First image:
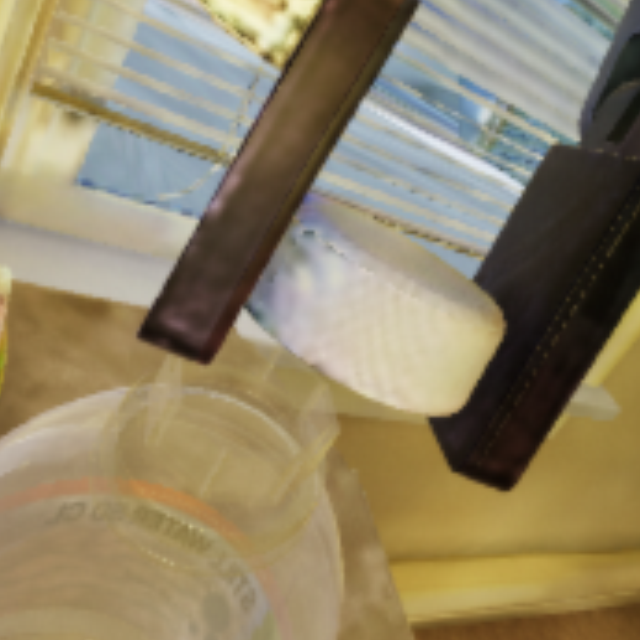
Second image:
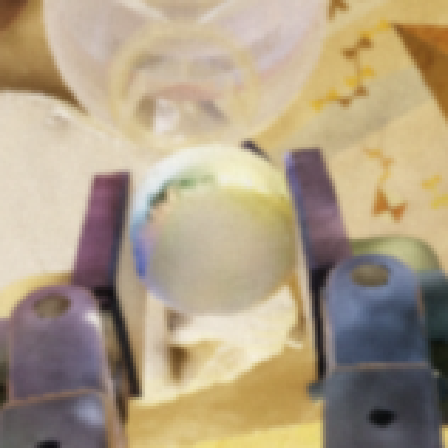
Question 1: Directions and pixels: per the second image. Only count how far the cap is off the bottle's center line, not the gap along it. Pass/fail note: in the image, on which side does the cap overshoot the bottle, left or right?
Right

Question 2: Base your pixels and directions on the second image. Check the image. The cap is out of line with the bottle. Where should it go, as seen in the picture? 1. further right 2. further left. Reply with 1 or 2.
2

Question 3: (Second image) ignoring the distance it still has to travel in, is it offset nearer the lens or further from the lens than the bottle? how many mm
further from the lens, 6.6 mm

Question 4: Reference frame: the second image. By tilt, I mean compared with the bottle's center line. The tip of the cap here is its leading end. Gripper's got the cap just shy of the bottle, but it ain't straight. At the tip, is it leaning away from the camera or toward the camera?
Away

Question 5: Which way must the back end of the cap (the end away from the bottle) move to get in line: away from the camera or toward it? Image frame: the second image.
Away from the camera
